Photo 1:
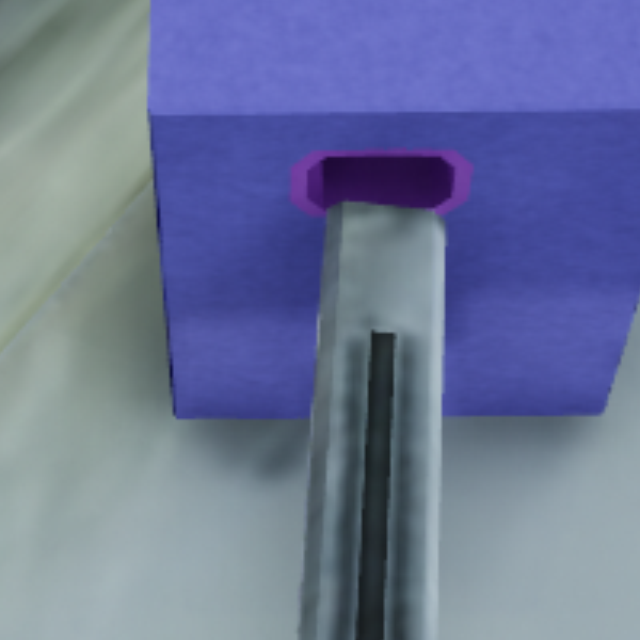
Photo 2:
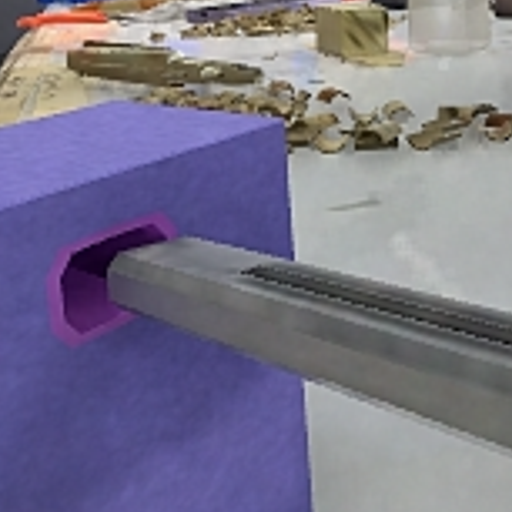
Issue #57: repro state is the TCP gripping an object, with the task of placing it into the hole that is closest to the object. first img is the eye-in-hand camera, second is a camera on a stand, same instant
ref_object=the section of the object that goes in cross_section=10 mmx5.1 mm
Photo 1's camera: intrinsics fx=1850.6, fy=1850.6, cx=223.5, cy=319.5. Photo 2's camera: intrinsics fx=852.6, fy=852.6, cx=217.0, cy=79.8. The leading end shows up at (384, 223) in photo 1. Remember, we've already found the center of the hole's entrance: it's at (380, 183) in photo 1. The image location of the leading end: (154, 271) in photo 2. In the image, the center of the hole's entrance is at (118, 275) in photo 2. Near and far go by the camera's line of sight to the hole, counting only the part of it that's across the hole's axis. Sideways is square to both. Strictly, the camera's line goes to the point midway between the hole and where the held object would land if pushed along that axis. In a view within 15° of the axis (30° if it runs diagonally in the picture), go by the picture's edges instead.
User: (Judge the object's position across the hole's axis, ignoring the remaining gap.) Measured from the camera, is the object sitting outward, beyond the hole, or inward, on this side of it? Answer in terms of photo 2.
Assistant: Inward

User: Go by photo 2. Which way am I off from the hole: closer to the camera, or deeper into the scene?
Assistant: Closer to the camera.

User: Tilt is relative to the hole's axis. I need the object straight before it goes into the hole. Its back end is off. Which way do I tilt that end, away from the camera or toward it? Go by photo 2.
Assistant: Away from the camera.

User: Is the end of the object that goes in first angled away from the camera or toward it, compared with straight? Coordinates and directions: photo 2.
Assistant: away
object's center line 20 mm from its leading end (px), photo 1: (375, 421)
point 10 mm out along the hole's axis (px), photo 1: (385, 278)
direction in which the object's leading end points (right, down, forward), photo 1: [0.09, -0.81, 0.58]
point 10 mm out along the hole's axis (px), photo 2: (190, 300)
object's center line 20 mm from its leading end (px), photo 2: (316, 320)
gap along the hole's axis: 6 mm
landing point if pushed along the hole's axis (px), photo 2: (116, 259)
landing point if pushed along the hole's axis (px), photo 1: (381, 171)

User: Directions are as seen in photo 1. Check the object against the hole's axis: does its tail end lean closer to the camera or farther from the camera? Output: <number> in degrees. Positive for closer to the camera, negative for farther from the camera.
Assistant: 4

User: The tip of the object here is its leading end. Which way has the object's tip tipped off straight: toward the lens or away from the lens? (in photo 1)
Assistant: Away from the lens, by 4°.
